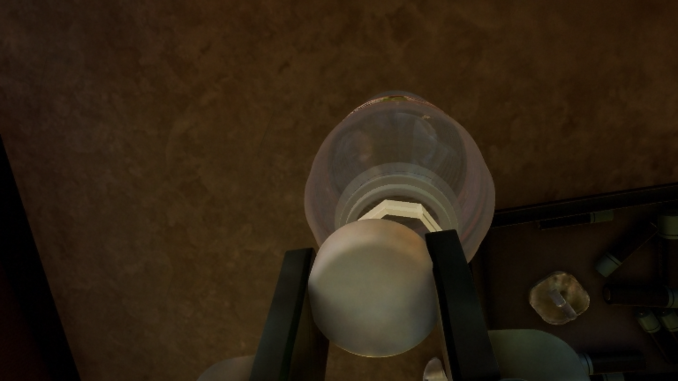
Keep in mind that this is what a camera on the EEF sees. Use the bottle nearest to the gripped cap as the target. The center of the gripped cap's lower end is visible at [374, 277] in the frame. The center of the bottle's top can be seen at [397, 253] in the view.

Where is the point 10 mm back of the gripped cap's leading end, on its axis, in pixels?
[373, 299]
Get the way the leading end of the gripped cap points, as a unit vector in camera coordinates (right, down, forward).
[0.10, -0.24, 0.96]
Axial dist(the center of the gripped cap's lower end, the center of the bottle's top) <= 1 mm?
no
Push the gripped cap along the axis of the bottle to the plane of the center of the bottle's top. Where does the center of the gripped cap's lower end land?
[376, 263]
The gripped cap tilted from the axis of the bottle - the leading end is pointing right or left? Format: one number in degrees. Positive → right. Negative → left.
-1
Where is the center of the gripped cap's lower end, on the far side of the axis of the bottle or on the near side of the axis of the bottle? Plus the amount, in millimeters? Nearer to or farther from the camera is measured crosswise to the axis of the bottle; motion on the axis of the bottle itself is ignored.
far side, 3.0 mm
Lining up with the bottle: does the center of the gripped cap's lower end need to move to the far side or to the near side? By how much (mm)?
near side, 3.0 mm
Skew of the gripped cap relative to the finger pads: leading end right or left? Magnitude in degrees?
left, 1 deg
